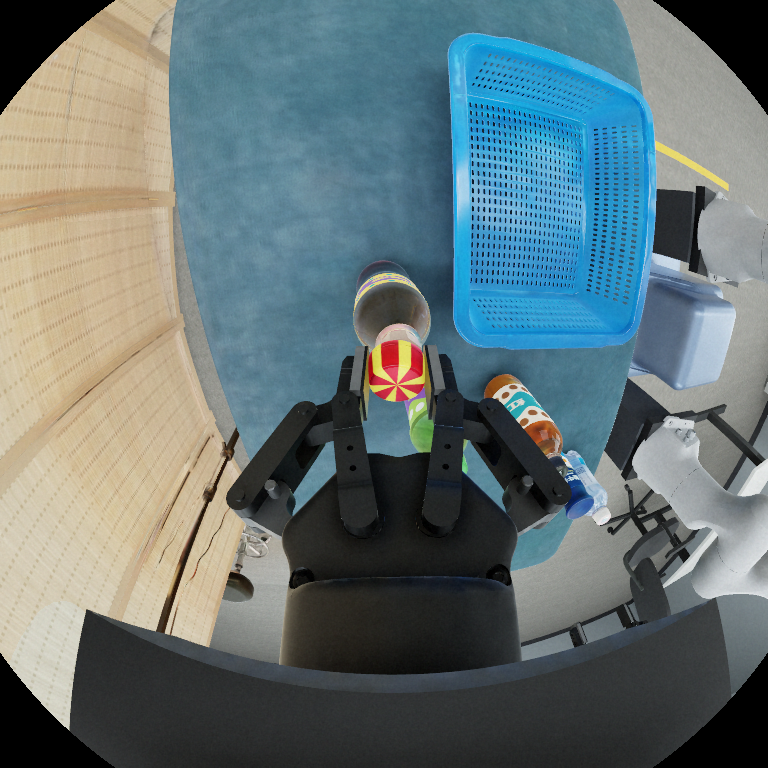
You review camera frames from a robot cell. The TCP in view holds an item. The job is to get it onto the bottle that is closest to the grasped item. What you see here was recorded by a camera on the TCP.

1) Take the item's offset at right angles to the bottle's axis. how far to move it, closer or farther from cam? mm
farther, 3.0 mm
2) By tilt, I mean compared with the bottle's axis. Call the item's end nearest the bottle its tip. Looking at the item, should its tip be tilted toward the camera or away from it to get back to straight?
away
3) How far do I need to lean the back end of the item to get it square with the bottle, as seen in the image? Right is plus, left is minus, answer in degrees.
7°
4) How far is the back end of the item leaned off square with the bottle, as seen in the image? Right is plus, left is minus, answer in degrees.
-7°
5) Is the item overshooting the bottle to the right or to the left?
left
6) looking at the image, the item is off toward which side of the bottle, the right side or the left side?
the left side
